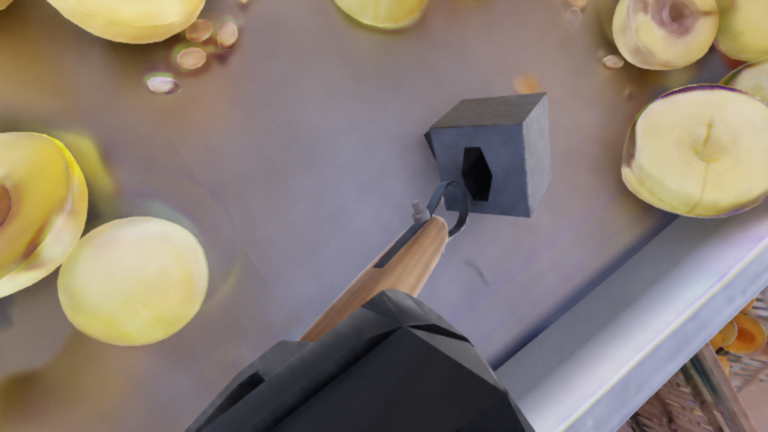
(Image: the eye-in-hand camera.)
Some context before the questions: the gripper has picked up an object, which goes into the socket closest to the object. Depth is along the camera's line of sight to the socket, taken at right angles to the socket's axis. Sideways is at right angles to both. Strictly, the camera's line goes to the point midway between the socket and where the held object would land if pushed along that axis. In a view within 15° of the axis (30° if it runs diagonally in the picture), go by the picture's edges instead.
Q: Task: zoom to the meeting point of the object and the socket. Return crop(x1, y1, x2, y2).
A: crop(360, 80, 580, 300)
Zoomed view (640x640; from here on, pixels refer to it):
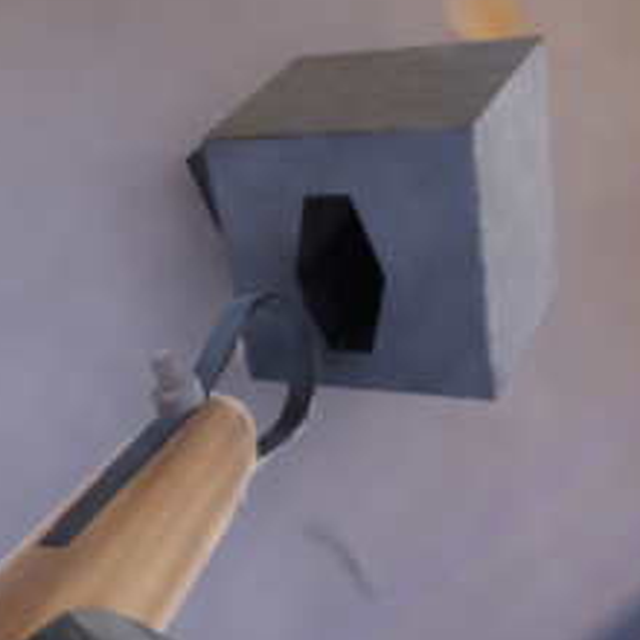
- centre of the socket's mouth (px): [339, 276]
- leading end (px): [299, 326]
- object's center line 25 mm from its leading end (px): [219, 427]
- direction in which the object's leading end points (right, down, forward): [0.52, -0.53, 0.66]
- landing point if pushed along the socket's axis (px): [307, 316]
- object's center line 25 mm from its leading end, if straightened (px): [218, 427]
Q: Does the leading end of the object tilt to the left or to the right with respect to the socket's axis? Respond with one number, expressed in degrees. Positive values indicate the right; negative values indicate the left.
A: 0
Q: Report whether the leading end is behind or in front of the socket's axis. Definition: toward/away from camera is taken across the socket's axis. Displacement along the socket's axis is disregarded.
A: behind
